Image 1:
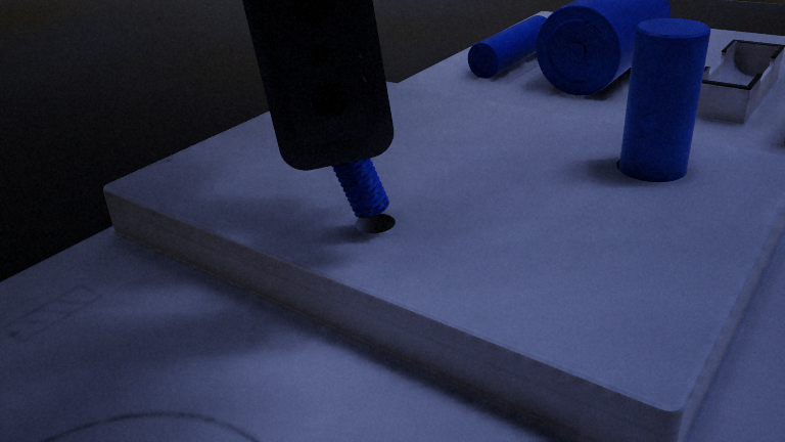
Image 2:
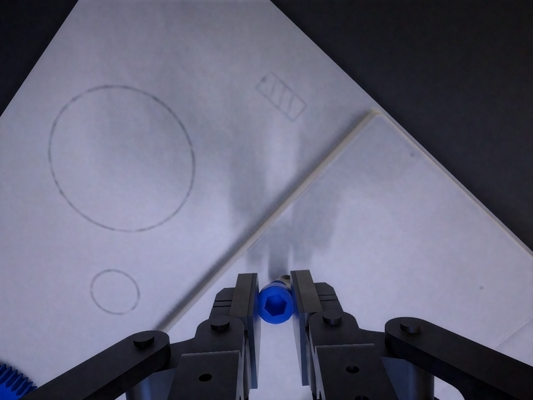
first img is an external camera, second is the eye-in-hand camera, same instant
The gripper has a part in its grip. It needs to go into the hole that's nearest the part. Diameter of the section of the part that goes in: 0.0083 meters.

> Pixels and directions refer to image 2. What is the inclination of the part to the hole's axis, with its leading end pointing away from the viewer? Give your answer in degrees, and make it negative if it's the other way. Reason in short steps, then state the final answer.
Leading end at (277, 290)
20 mm back along its center line: (275, 300)
If it were straight, that would be at (275, 317)
The difference has a component of 15.5 px toward the viewer
At about 2.49 px/mm, that's 15.5 / 2.49 = 6.2 mm
Its rear end leans asin(6.2 / 20) = 18° that way, so its leading end points away from the viewer
Answer: 18
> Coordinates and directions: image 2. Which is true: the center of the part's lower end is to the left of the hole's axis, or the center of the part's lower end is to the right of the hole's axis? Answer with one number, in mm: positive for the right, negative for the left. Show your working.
Leading end at (277, 290), hole at (286, 285)
Gap along the axis ≈ 5.6 mm
Pushed straight in, it lands at (278, 284)
Its miss has a component of 8.8 px to the left
Scale that way ≈ 2.42 px/mm
Offset = 8.8 / 2.42 = 3.6 mm
Answer: -3.6
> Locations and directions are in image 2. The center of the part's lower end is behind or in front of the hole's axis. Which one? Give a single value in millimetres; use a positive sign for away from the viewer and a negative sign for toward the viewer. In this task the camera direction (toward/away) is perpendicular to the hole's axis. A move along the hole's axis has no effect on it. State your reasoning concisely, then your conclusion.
Image 2: leading end at (277, 290), hole at (286, 285)
Image 1: leading end at (372, 208), hole at (375, 222)
Let g be the gap along the axis, d the offset away from image 2's camera, and s the offset to the right in image 2
s ≈ -3.6 mm
In image 2 it looks 2.3 mm out along the axis: 0.46 g + 0.89 d + 0.02 s = 2.3
In image 1 it looks 3.1 mm out along the axis: 0.87 g - 0.01 d + 0.5 s = 3.1
Solving: g = 5.6 mm, d = -0.2 mm
Answer: -0.2
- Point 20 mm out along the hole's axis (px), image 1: (369, 142)
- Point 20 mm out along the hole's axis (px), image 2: (285, 310)
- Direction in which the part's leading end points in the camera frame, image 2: [0.05, 0.03, 1.00]
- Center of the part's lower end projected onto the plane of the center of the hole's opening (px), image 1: (374, 230)
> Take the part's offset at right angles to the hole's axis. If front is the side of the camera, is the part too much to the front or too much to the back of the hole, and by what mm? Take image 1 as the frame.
Too much to the front, 3.6 mm.
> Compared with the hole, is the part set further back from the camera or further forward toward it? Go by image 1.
Further forward
